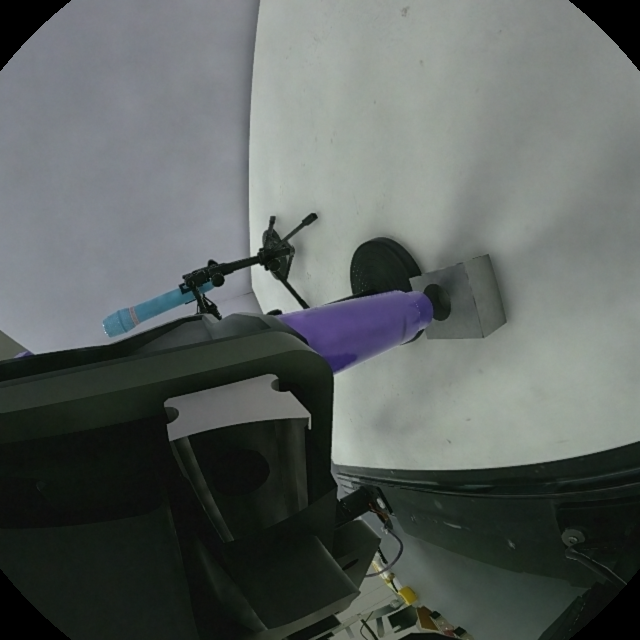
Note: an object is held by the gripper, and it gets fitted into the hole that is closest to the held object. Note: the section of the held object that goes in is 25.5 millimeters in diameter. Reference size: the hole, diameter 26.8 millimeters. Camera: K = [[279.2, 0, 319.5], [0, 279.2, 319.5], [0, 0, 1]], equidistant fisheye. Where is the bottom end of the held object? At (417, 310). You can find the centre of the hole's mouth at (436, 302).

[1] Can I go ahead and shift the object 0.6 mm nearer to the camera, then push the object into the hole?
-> No. That move goes the wrong way. Swing the object's tail end 2° toward the bottom of the picture and 16° further from the camera, pivoting on its leading end. Shift the object 0.6 mm further from the camera. Then guide it straight in.
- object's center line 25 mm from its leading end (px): (394, 317)
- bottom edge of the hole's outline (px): (443, 320)
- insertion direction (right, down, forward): [0.88, -0.32, 0.34]
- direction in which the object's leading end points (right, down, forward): [0.79, -0.21, 0.57]
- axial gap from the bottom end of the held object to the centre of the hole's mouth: 18.9 mm
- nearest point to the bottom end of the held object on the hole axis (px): (417, 310)
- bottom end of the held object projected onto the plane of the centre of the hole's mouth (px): (436, 301)
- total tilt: 16°
